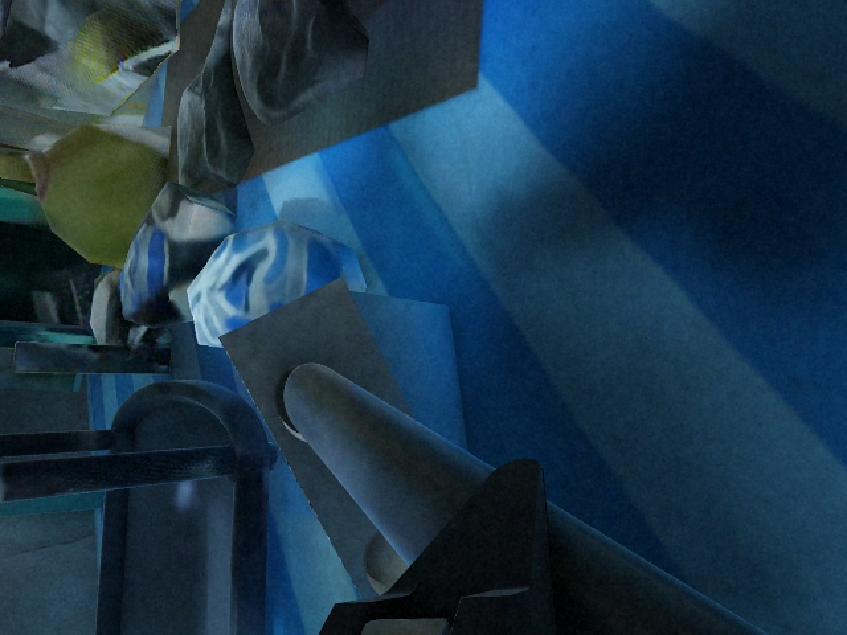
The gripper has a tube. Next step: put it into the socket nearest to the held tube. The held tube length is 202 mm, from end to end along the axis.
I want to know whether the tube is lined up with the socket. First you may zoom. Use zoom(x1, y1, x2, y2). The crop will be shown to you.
zoom(240, 300, 510, 570)
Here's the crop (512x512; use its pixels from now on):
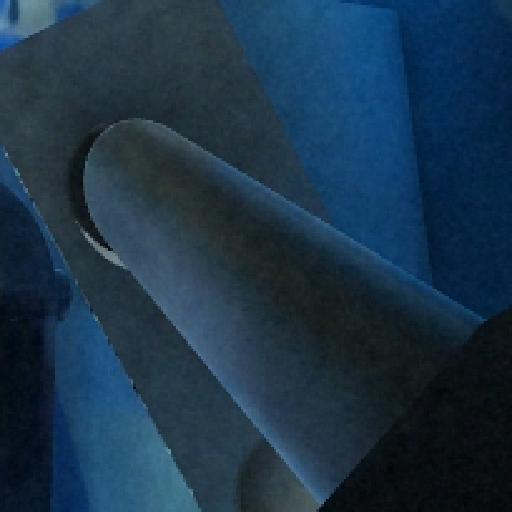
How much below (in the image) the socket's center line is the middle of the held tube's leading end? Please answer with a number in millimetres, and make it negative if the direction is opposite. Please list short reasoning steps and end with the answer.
Leading end at (151, 196), socket at (134, 197)
Gap along the axis ≈ 16.2 mm
Pushed straight in, it lands at (141, 188)
Its miss has a component of 8.6 px toward the top of the picture
Scale that way ≈ 4.7 px/mm
Offset = 8.6 / 4.7 = 1.8 mm
Final answer: -1.8
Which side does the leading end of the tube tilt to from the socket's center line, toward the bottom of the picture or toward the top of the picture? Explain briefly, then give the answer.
Leading end at (151, 196)
50 mm back along its center line: (231, 266)
If it were straight, that would be at (193, 230)
The difference has a component of 38.0 px toward the bottom of the picture
At about 6.6 px/mm, that's 38.0 / 6.6 = 5.8 mm
Its tail end leans asin(5.8 / 50) = 7° that way, so its leading end points toward the top of the picture
Final answer: Up
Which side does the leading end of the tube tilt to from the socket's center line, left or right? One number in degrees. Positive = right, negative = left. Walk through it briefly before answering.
Leading end at (151, 196)
50 mm back along its center line: (231, 266)
If it were straight, that would be at (193, 230)
The difference has a component of 38.6 px right
At about 6.49 px/mm, that's 38.6 / 6.49 = 5.9 mm
Its tail end leans asin(5.9 / 50) = 7° that way, so its leading end points left
Final answer: -7
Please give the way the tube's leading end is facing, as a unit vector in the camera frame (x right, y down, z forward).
[-0.42, -0.07, 0.90]
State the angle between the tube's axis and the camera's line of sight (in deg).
19
